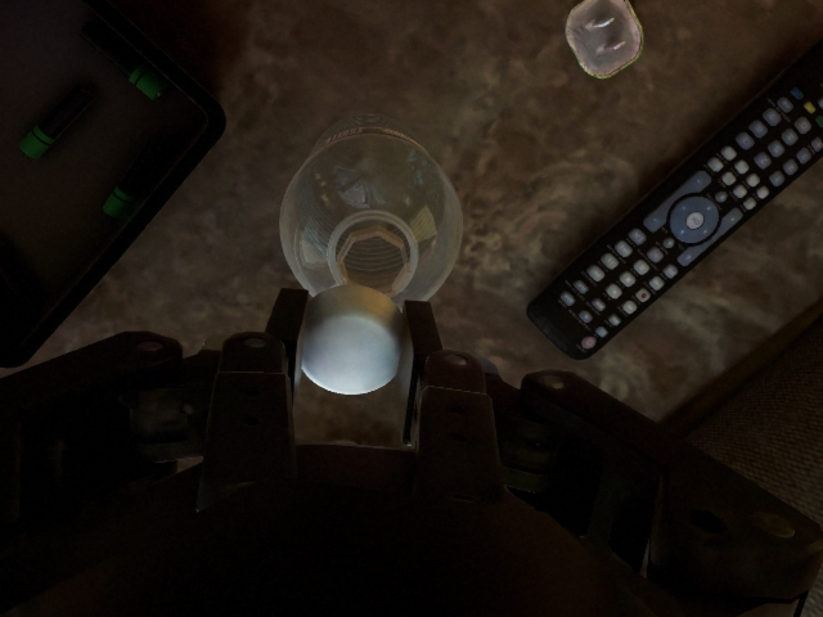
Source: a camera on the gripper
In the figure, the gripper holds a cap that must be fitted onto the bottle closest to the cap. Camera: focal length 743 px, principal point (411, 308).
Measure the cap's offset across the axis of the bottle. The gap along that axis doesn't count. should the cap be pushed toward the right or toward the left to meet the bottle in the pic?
toward the right
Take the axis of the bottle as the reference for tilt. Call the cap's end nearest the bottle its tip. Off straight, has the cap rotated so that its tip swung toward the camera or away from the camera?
Toward the camera
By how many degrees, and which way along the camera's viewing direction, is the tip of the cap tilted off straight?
14.4° toward the camera
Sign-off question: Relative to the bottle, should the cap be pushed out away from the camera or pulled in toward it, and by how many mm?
In toward the camera, 8 mm
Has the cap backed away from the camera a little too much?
Yes
